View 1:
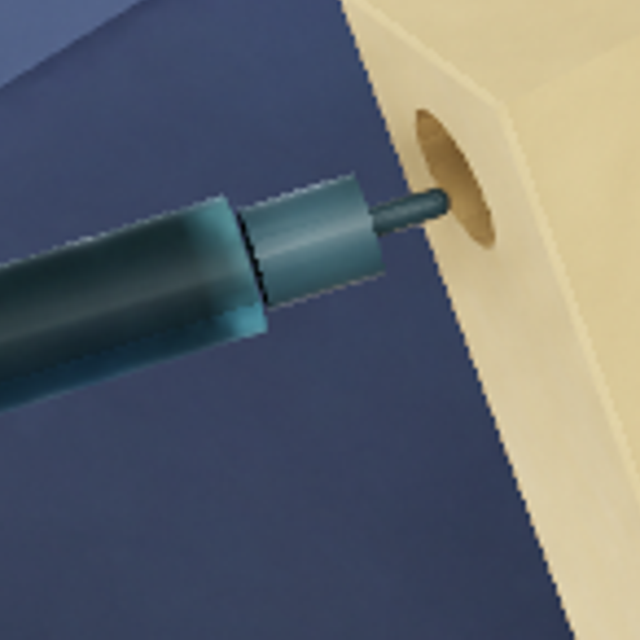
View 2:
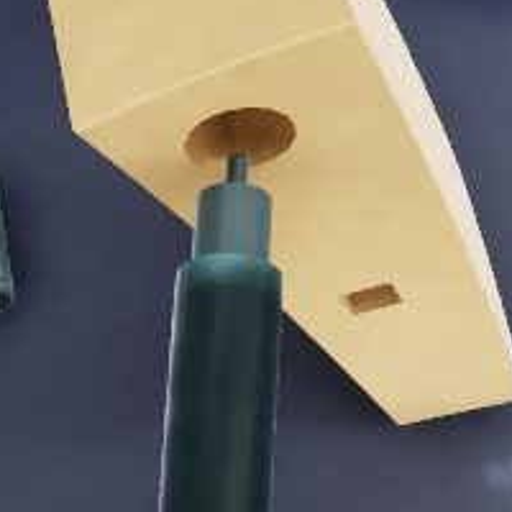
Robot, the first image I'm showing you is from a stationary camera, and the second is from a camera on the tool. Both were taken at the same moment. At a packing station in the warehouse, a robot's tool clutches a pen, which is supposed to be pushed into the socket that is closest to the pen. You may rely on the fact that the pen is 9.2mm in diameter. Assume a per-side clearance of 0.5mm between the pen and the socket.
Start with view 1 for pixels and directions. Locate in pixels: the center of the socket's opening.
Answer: (454, 178)
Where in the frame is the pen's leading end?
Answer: (450, 198)
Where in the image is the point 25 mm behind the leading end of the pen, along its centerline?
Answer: (80, 314)
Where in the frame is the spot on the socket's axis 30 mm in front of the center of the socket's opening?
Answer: (49, 390)
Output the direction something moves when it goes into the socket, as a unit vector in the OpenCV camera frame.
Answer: [0.85, -0.45, 0.26]
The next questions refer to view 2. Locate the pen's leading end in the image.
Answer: (238, 154)
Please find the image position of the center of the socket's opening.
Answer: (240, 139)
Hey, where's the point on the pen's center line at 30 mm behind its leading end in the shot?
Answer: (218, 441)
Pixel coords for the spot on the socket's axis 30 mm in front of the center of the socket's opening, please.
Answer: (309, 422)
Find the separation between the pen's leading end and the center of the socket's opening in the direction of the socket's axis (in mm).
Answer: 0.4 mm
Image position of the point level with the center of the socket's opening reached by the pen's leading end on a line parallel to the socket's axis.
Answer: (237, 151)
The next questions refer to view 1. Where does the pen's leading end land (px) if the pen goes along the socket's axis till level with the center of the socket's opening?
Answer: (456, 195)
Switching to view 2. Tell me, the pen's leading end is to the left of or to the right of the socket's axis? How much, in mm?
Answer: left, 0.6 mm
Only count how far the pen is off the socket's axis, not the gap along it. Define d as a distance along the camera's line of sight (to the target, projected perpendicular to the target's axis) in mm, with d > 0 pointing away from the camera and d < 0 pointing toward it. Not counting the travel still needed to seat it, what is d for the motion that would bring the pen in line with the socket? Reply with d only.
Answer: -1.9
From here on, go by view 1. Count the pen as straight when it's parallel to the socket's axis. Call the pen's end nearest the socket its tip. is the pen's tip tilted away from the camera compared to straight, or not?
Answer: no
